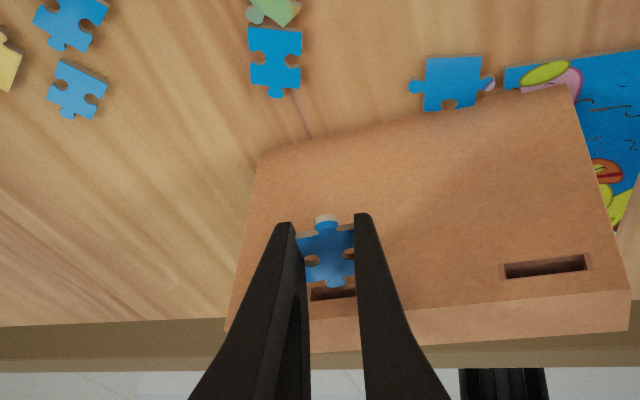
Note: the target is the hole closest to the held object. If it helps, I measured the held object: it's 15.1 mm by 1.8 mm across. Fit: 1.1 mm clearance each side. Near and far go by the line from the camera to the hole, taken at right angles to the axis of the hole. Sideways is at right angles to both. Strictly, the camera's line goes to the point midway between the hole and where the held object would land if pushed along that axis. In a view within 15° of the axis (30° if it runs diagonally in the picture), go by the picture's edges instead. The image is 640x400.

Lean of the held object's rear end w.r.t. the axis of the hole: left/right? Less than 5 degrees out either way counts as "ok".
right
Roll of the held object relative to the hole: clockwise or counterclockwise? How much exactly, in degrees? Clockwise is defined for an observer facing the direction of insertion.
13 degrees counterclockwise
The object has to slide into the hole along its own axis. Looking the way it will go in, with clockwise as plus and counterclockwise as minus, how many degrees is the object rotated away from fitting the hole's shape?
-13°
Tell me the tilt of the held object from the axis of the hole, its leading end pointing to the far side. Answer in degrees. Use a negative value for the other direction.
11
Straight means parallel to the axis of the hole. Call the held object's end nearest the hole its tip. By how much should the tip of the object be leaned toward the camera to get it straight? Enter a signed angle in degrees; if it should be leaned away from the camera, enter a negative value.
11°
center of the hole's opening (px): (340,291)
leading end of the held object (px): (335,284)
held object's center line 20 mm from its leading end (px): (328,243)
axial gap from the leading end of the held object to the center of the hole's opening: 3.9 mm
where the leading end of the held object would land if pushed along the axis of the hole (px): (341,290)
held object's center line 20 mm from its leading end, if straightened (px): (303,245)
